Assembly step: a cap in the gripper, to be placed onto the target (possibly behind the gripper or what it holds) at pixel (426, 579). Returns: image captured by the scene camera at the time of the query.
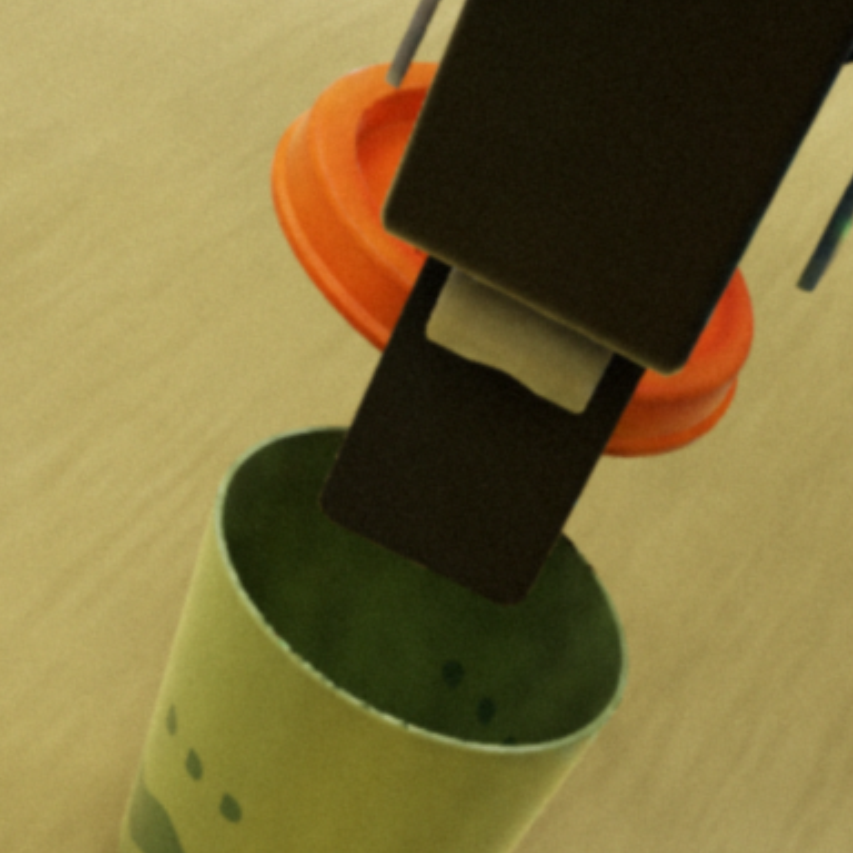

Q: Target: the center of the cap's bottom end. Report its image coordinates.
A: (503, 276)
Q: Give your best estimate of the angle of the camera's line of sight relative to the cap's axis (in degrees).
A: 59 deg
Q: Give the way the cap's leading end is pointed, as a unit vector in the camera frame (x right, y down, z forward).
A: [-0.45, 0.71, 0.54]
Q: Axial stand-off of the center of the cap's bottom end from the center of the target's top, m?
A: 0.0247 m
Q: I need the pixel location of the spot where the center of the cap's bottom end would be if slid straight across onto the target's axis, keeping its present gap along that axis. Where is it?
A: (527, 396)
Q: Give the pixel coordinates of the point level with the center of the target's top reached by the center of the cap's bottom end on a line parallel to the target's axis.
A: (408, 455)
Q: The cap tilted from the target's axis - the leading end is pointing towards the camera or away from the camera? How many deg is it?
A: away, 1 deg
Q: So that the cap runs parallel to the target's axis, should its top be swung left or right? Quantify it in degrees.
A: left, 4 deg
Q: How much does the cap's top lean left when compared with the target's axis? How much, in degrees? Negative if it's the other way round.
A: -4
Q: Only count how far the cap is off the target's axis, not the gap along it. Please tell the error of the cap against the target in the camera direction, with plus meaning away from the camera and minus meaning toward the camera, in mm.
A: +17.8 mm
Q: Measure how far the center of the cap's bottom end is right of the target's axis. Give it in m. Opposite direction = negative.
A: -0.0077
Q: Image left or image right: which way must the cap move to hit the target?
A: Image right
